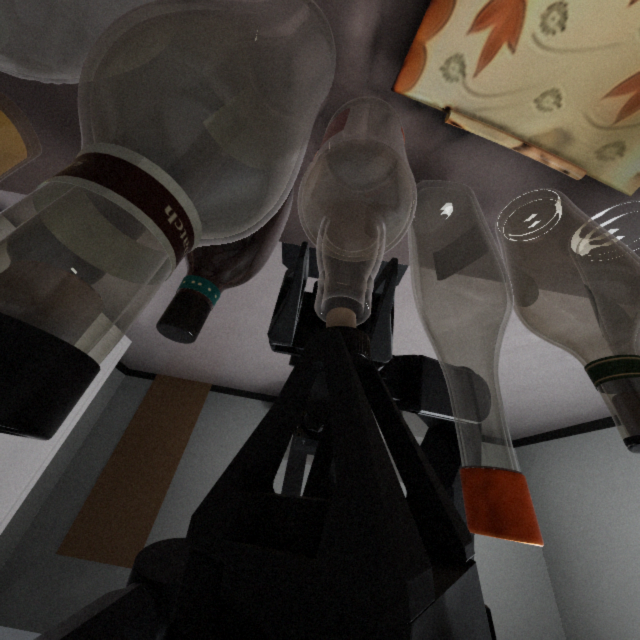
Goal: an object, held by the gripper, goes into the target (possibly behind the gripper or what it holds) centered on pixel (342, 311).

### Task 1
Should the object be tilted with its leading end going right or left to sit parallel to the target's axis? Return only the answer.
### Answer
right
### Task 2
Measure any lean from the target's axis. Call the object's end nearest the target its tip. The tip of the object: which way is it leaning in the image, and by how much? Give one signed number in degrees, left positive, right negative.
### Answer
5°
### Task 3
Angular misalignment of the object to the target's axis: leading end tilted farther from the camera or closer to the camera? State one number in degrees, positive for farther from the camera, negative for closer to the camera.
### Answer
-2
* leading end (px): [341, 315]
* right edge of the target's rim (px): [363, 313]
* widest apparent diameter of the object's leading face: 29 px
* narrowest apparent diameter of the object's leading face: 17 px
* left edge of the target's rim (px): [320, 308]
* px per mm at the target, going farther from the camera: 1.2
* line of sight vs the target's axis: 52°
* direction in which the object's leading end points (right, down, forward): [0.06, -0.83, 0.55]
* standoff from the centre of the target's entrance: 2.9 mm
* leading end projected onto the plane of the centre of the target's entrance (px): [341, 310]
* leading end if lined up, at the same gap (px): [341, 315]
